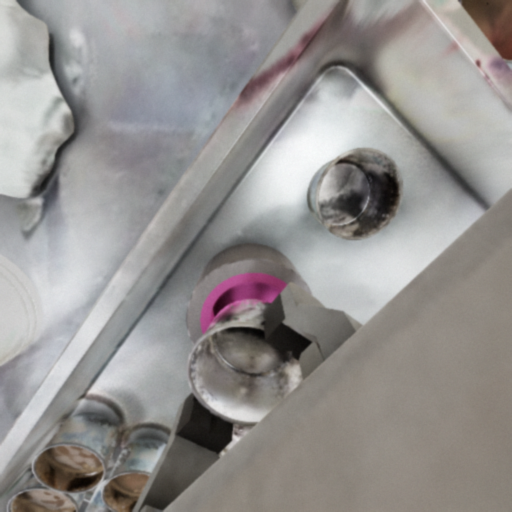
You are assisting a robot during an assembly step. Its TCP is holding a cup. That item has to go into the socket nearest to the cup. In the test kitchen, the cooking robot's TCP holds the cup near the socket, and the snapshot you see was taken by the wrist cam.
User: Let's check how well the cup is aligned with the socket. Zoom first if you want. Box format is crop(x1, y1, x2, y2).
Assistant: crop(170, 240, 310, 380)
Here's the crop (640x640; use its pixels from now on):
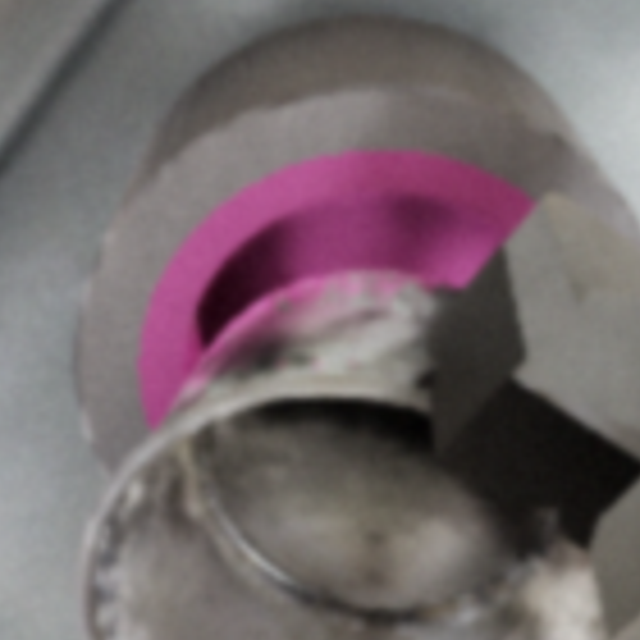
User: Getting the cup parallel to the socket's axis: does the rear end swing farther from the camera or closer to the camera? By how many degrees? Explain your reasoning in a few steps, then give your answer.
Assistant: If it were straight, the cup would be seen about 35° from end-on
It's seen about 34° from end-on
Its rear end leans 35 - 34 = 1° closer to the camera, so its leading end points farther from the camera
Answer: farther, 1°
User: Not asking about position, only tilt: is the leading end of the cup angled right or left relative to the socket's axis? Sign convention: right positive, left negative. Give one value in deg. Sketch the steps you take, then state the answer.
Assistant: Leading end at [383, 448]
20 mm back along its center line: [353, 595]
If it were straight, that would be at [397, 599]
The difference has a component of 43.5 px left
At about 12.64 px/mm, that's 43.5 / 12.64 = 3.4 mm
Its rear end leans asin(3.4 / 20) = 10° that way, so its leading end points right
Answer: +10
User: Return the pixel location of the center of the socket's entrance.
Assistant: [377, 371]
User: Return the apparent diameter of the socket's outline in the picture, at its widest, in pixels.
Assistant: 387 px
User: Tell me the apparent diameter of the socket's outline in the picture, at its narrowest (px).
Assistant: 341 px
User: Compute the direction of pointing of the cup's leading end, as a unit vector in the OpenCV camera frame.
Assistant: [0.11, -0.26, 0.96]
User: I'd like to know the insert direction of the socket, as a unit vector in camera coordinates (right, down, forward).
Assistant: [-0.07, -0.27, 0.96]
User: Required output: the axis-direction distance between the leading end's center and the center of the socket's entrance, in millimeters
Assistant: 13.9 mm
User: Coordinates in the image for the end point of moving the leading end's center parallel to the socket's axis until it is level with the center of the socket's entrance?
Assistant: [375, 372]
